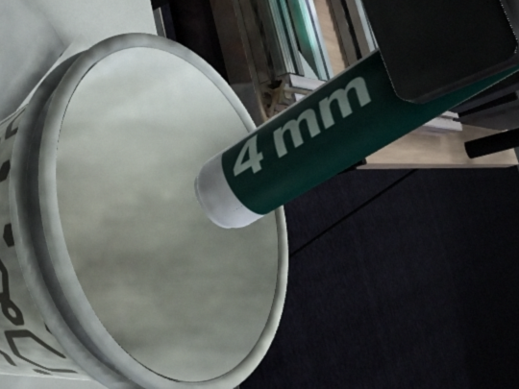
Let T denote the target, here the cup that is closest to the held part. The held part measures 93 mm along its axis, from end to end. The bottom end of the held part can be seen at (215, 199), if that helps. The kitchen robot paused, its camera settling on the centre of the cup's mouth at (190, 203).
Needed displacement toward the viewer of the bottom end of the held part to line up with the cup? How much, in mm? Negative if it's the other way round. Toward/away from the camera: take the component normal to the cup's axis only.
0.1
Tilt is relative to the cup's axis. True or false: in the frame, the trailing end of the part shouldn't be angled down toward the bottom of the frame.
False
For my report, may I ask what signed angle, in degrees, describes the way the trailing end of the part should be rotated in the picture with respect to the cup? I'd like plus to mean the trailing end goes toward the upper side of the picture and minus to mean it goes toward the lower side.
-13°
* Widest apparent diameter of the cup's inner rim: 349 px
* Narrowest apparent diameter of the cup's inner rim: 213 px
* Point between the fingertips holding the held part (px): (479, 85)
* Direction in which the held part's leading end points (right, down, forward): [-0.70, 0.51, 0.50]
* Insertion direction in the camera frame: [-0.77, 0.30, 0.57]
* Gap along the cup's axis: 7.6 mm
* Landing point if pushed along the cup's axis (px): (191, 206)
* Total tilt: 13°
